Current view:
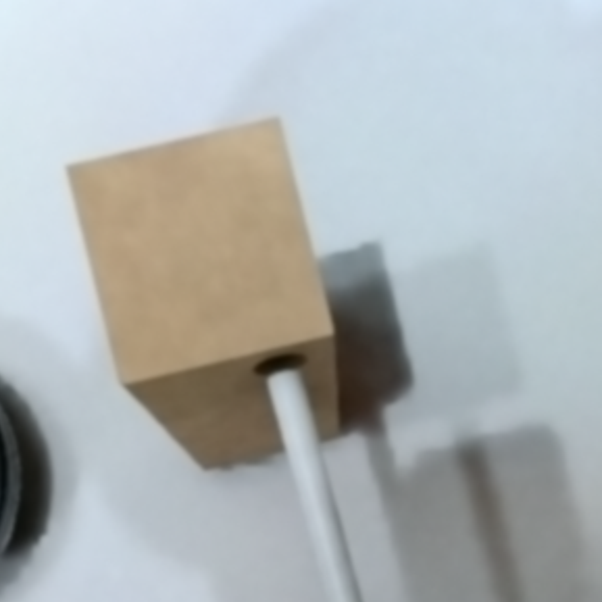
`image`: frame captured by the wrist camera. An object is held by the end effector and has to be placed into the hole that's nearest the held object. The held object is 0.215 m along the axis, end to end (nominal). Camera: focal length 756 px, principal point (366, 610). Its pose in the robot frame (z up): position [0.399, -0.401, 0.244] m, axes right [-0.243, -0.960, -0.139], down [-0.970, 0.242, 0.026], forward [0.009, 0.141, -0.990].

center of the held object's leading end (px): (284, 377)
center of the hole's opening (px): (280, 364)
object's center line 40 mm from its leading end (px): (329, 550)
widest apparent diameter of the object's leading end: 34 px
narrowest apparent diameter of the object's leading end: 11 px
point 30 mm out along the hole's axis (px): (313, 497)
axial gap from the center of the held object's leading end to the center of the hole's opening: 1.8 mm
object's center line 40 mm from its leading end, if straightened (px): (327, 550)
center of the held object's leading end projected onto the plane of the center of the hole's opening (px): (282, 369)
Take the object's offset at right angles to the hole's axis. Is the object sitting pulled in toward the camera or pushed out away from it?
Pushed out away from the camera, 3.1 mm.
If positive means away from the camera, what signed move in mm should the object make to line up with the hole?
-3.1 mm
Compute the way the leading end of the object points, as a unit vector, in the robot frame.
[1.00, 0.01, 0.01]
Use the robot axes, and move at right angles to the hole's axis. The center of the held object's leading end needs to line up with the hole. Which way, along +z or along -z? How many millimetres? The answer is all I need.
+z, 3.1 mm
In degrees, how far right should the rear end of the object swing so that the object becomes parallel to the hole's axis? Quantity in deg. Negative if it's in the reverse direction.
-1
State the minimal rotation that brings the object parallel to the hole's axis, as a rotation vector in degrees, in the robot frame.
[0, 1, 0]
